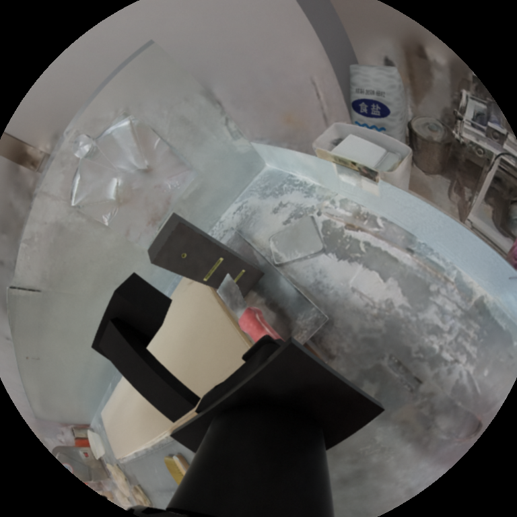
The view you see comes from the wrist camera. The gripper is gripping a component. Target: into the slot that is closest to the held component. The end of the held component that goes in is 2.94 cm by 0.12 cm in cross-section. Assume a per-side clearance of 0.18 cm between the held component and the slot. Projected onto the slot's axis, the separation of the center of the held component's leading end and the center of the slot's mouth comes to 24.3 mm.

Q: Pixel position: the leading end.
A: [222, 282]

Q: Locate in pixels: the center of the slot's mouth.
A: [213, 269]

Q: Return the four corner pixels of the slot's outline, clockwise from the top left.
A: [219, 259], [222, 260], [207, 279], [204, 278]

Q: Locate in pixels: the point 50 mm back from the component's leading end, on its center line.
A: [242, 310]

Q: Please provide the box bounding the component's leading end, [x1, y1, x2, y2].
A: [216, 272, 228, 291]

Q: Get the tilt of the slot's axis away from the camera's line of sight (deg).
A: 45°

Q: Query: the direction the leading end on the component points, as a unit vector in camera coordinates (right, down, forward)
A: [-0.56, -0.52, 0.65]

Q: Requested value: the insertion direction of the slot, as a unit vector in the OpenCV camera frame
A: [-0.57, -0.54, 0.62]

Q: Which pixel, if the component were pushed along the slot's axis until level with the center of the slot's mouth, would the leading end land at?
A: [213, 271]

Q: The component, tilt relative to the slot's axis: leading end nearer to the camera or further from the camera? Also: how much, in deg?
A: further, 2°

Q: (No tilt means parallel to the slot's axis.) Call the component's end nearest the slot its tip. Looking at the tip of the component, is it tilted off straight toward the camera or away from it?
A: Away

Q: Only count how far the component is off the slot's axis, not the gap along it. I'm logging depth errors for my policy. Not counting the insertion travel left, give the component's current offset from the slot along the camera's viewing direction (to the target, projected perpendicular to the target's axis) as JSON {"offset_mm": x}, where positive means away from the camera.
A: {"offset_mm": 3.0}

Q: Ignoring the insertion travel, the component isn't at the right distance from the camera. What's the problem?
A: It's too far from the camera.

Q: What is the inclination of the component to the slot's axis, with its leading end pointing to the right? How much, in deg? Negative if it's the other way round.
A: 1

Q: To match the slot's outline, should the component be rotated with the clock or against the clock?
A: with

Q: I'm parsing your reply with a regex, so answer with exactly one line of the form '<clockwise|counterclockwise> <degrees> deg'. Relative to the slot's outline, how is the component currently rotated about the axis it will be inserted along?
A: counterclockwise 11 deg

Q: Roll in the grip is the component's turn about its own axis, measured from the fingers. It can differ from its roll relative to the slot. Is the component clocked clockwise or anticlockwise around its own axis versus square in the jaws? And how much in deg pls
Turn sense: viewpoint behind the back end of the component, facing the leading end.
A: anticlockwise, 11°
